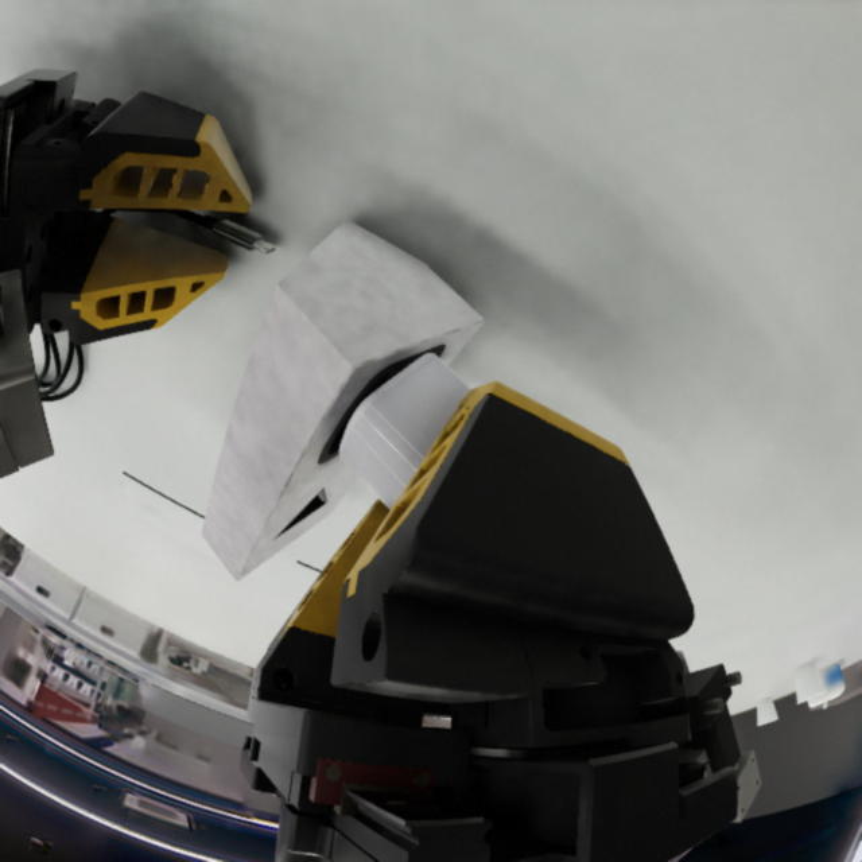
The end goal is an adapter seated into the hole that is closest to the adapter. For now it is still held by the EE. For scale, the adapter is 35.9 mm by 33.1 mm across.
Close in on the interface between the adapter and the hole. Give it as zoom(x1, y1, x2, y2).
zoom(220, 190, 500, 470)
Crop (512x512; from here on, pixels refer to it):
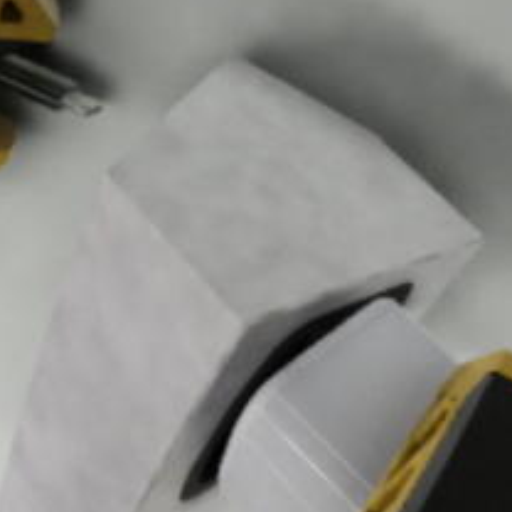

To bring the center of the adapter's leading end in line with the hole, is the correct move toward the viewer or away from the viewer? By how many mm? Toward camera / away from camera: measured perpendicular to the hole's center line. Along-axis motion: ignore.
16.4 mm away

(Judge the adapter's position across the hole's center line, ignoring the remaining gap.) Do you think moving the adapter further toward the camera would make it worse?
Yes

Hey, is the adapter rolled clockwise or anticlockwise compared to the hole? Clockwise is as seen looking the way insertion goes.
Anticlockwise

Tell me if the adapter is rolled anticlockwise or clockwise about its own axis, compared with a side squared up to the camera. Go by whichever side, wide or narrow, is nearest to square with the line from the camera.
Clockwise

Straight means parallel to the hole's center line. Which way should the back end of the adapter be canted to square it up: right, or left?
It should be canted left.

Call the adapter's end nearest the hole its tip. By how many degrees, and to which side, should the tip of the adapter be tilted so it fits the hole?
2° to the right

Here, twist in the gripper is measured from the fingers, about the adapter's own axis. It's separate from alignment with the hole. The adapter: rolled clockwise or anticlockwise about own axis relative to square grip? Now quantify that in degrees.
15° anticlockwise

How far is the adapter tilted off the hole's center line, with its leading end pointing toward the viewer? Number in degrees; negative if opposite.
2

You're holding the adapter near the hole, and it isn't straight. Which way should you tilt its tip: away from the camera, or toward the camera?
away
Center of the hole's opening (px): (296, 392)
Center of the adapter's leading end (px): (296, 392)
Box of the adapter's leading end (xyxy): [213, 292, 384, 482]
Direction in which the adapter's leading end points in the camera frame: [-0.70, -0.71, 0.08]
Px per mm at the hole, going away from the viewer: 1.3
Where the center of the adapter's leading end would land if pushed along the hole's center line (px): (279, 374)
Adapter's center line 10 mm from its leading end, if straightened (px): (339, 439)
